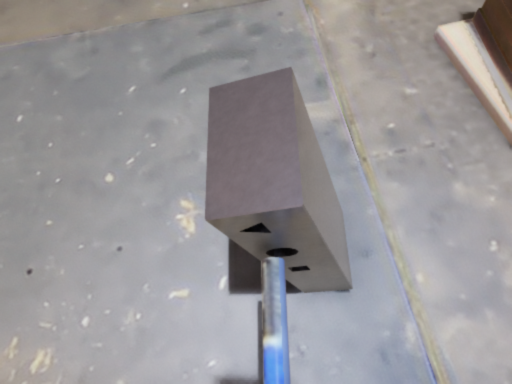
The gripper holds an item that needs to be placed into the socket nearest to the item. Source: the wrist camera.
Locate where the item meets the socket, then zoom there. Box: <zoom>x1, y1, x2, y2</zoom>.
<zoom>210, 230, 330, 350</zoom>
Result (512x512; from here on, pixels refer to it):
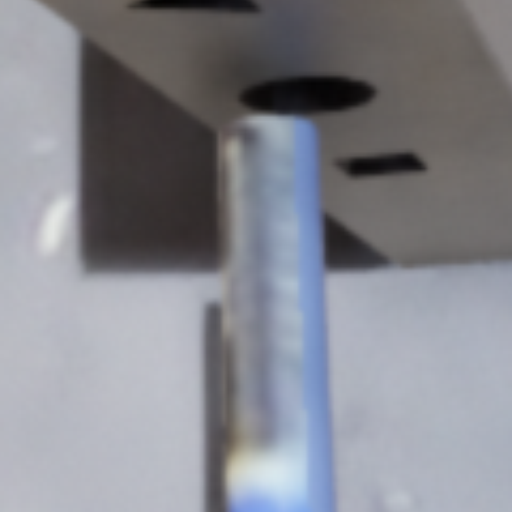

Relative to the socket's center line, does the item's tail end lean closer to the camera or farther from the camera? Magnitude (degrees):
5° closer

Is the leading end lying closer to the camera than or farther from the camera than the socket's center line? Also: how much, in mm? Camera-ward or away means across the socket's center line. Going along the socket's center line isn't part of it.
3.2 mm closer

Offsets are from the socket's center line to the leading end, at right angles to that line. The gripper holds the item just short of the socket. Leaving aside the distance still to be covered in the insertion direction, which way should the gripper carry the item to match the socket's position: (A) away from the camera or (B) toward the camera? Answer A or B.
A

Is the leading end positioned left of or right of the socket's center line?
left

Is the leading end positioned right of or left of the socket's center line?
left

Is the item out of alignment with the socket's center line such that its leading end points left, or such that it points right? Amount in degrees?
0°
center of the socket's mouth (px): (307, 96)
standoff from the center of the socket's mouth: 3.8 mm
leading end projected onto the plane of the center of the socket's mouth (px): (266, 87)
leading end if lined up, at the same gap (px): (309, 139)
